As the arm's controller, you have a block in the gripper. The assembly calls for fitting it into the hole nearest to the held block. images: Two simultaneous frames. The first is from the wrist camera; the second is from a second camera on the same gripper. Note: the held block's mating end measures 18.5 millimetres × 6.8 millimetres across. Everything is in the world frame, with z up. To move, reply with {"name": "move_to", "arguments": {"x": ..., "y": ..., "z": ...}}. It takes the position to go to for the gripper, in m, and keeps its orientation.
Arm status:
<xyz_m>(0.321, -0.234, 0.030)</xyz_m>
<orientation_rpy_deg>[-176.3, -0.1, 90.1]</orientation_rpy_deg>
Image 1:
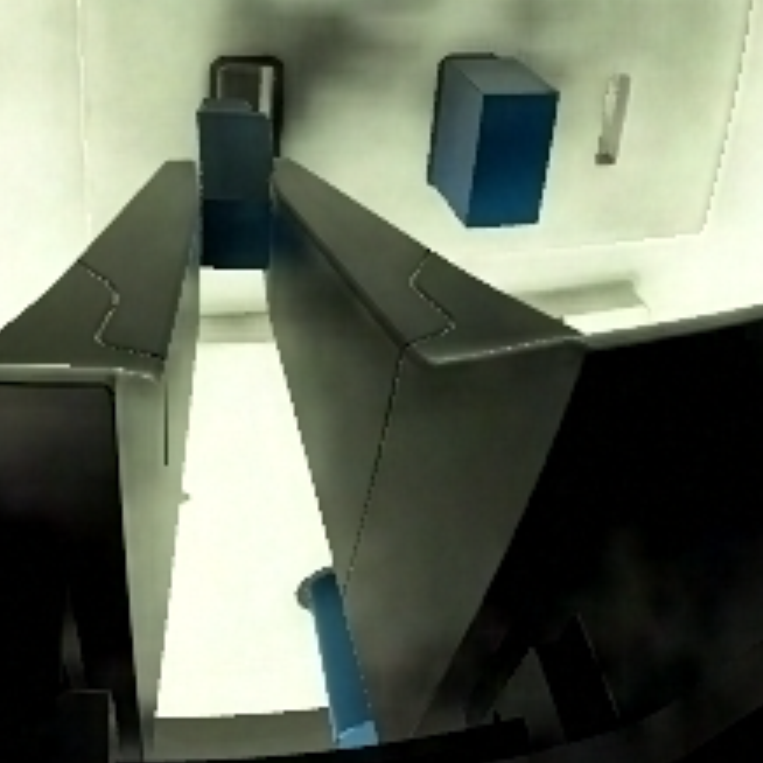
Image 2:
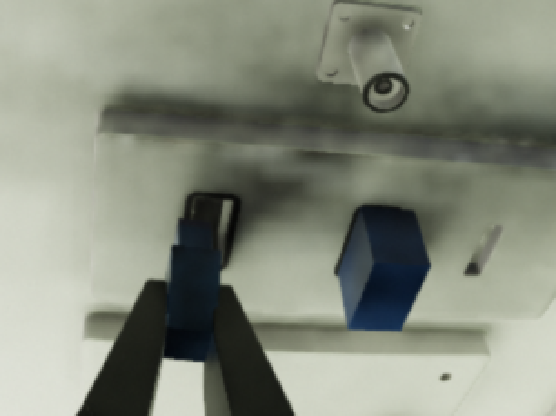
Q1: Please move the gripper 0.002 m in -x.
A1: {"name": "move_to", "arguments": {"x": 0.319, "y": -0.234, "z": 0.030}}

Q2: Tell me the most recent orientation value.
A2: [-176.3, -0.1, 90.1]
